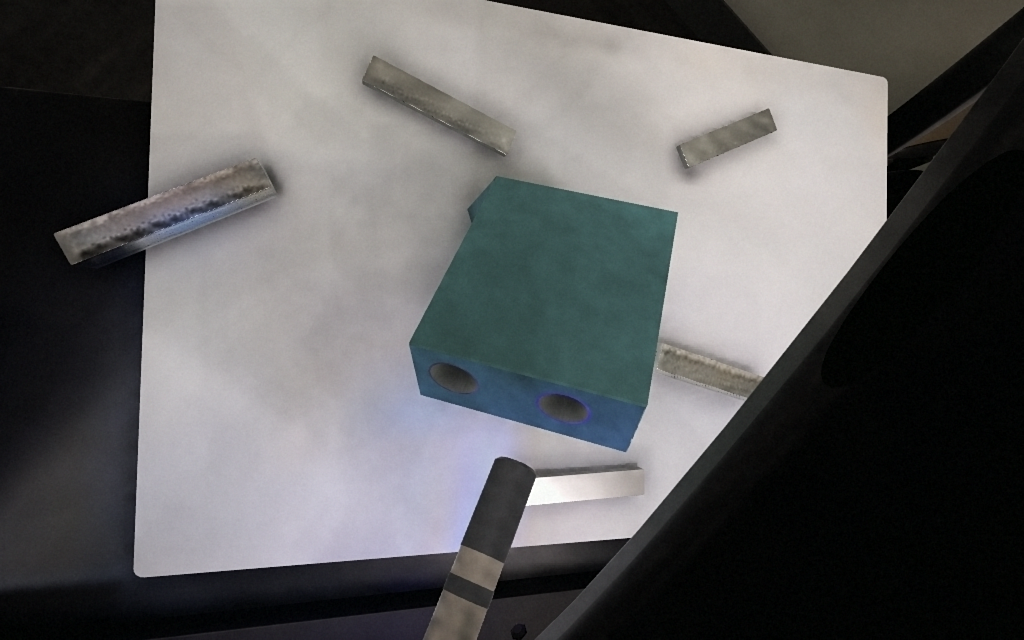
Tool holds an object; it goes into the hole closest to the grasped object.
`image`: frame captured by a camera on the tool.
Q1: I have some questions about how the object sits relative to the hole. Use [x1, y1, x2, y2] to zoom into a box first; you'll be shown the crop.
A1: [350, 320, 670, 640]
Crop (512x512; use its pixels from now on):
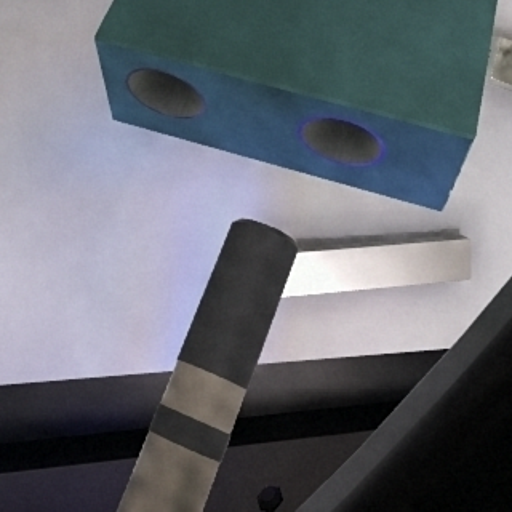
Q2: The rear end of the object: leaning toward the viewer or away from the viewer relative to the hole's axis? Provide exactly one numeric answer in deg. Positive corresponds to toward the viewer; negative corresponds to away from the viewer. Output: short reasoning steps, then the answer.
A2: If it were straight, the object would be seen about 67° from end-on
It's seen about 78° from end-on
Its rear end leans 78 - 67 = 11° away from the viewer, so its leading end points toward the viewer
=> -11
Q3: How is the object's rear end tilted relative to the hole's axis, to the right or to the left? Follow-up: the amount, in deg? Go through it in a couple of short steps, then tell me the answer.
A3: Leading end at [266, 231]
20 mm back along its center line: [205, 391]
If it were straight, that would be at [217, 391]
The difference has a component of 12.1 px to the left
At about 8.65 px/mm, that's 12.1 / 8.65 = 1.4 mm
Its rear end leans asin(1.4 / 20) = 4° that way, so its leading end points to the right
=> 4° left
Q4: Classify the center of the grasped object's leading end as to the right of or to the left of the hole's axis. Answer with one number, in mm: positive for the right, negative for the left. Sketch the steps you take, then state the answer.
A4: Leading end at [266, 231], hole at [341, 141]
Gap along the axis ≈ 14.7 mm
Pushed straight in, it lands at [296, 135]
Its miss has a component of 44.4 px to the left
Scale that way ≈ 7.32 px/mm
Offset = 44.4 / 7.32 = 6.1 mm
=> -6.1
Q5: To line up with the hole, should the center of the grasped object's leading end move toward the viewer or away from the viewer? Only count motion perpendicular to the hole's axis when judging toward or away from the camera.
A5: toward
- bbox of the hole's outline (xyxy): [301, 118, 381, 164]
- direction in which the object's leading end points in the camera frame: [0.37, -0.82, 0.43]
